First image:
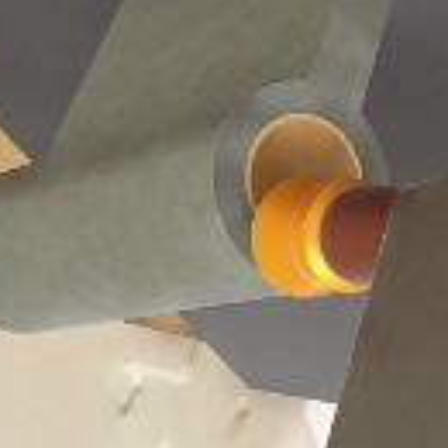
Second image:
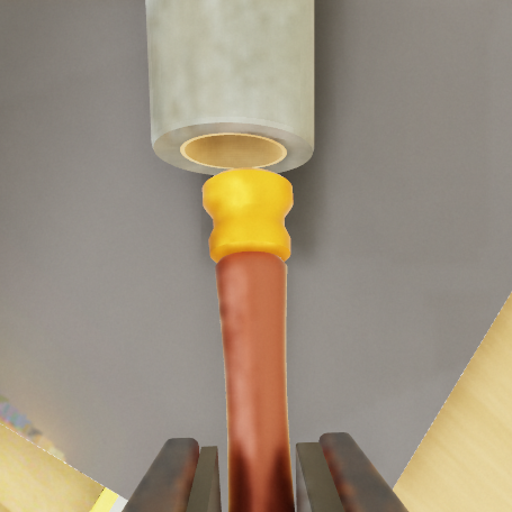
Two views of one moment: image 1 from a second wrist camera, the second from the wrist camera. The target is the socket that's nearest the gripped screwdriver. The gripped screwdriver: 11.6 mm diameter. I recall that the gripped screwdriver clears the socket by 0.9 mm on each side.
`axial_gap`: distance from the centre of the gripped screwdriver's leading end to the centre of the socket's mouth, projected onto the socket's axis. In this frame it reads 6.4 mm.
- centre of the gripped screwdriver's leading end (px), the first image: [303, 236]
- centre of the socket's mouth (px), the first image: [306, 182]
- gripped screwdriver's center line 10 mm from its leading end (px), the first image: [360, 235]
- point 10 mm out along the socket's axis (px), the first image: [367, 167]
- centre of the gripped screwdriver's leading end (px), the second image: [247, 185]
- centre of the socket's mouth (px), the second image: [233, 152]
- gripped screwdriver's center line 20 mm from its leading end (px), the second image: [254, 342]
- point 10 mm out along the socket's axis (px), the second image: [235, 229]
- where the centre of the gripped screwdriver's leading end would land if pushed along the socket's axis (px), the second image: [246, 131]
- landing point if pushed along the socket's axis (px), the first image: [264, 243]
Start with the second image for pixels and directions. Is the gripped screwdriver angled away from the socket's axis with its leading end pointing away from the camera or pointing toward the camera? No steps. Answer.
away
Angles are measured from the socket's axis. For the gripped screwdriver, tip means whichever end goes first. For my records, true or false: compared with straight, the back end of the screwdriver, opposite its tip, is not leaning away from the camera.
True
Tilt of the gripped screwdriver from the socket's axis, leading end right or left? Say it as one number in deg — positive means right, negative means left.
-1.4
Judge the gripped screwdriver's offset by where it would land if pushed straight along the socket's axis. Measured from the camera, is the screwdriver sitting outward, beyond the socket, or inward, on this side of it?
Inward
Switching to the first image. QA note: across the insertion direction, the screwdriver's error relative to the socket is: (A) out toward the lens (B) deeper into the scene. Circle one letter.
A
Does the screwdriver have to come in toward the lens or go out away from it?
out
